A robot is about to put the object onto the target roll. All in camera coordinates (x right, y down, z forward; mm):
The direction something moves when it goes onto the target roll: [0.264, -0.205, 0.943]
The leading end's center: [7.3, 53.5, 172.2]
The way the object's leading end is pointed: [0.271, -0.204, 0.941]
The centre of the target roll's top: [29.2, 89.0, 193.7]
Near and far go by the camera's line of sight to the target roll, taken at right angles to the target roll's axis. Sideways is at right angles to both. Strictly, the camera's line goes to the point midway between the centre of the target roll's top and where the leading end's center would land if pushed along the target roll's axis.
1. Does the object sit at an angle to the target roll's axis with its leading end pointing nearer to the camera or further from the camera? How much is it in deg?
0°
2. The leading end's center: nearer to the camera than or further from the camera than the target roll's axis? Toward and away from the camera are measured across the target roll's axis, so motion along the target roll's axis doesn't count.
Nearer
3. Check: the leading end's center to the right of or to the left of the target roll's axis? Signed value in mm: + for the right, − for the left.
-26.2
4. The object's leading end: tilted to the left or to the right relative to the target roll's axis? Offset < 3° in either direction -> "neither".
neither
